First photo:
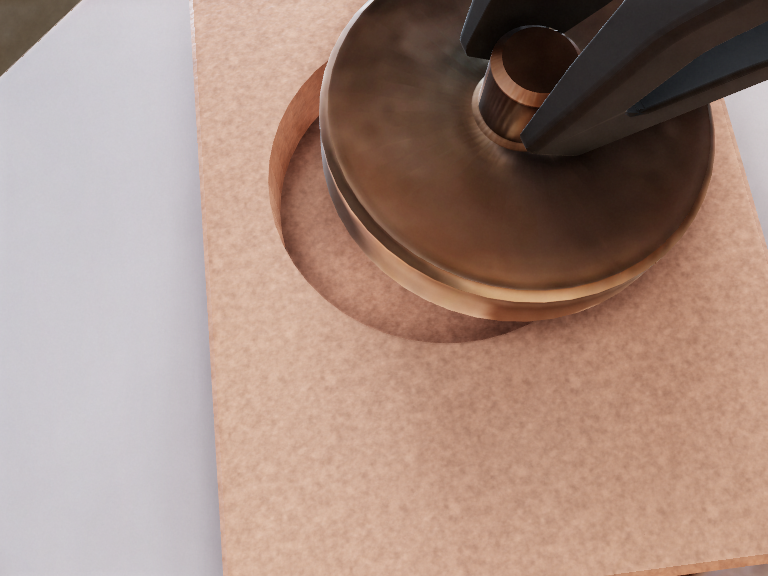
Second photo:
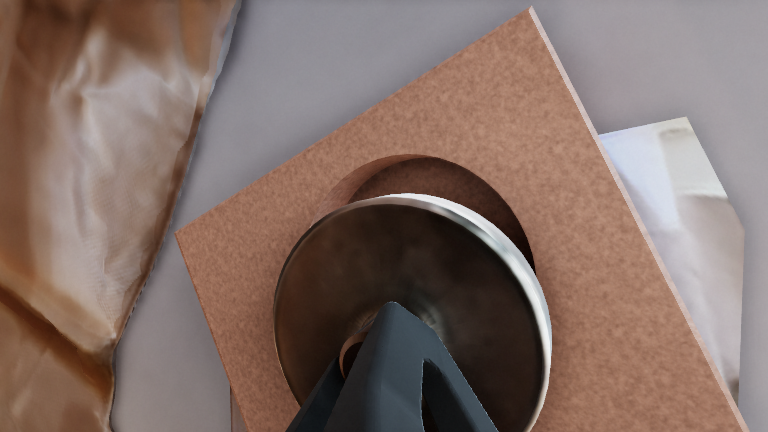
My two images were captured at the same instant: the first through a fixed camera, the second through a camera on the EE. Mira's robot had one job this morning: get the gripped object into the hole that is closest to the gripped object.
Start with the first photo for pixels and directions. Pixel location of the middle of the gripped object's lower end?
(503,147)
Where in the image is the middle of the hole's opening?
(442,172)
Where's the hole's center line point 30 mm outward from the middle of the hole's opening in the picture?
(455,90)
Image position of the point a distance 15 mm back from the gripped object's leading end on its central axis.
(522,104)
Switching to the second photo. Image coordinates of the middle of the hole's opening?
(406,279)
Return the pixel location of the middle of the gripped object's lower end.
(411,324)
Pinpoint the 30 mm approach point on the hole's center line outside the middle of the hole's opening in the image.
(354,305)
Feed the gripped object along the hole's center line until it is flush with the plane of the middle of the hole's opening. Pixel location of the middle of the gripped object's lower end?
(421,316)
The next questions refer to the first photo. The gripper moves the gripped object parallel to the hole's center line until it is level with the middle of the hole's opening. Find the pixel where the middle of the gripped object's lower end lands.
(498,166)
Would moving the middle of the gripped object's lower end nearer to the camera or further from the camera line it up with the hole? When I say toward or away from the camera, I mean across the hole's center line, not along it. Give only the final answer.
nearer
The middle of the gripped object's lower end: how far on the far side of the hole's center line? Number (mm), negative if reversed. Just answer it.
+3.8
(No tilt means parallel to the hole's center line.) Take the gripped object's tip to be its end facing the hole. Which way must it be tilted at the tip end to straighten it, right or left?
right
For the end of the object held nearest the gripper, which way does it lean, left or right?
right
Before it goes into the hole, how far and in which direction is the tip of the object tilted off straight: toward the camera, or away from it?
2.7° toward the camera
